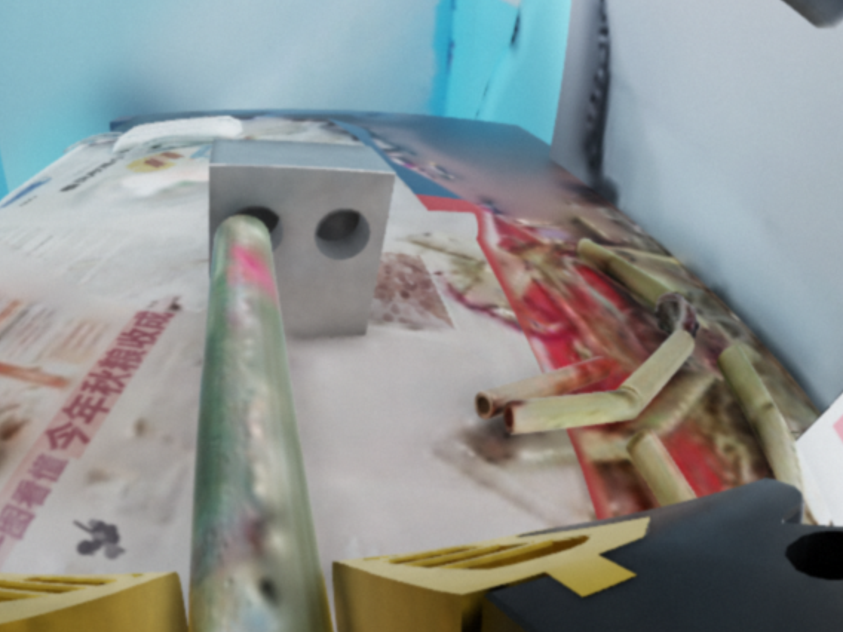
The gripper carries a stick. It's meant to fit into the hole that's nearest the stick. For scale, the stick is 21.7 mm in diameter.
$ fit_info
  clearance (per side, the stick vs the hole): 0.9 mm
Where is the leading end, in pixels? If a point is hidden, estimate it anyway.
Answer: [242, 240]

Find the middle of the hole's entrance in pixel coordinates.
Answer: [254, 232]

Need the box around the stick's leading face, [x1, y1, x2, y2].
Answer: [214, 214, 269, 264]

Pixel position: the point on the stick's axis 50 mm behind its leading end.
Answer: [243, 303]

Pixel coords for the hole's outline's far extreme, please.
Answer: [256, 258]

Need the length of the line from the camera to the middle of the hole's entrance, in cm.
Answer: 19.8 cm

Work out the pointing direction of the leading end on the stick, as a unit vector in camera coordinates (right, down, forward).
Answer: [-0.12, -0.53, 0.84]

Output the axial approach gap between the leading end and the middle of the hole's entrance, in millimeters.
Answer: 5.9 mm

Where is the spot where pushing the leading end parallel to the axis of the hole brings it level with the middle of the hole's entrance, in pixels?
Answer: [241, 233]

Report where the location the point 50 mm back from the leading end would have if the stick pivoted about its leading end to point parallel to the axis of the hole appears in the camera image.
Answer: [245, 309]

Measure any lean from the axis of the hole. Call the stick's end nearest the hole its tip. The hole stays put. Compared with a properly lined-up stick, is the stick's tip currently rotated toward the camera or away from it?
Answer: The tip is rotated 3° away from the camera.

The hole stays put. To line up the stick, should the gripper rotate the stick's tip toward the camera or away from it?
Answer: Rotate the tip 3° toward the camera.

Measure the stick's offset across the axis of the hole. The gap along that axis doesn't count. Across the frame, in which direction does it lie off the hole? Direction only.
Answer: left

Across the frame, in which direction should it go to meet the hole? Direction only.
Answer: right

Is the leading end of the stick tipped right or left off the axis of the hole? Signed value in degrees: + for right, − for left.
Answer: 1

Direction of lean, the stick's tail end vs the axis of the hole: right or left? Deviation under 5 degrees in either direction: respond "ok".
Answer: ok

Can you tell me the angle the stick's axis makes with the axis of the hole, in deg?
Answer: 3 degrees
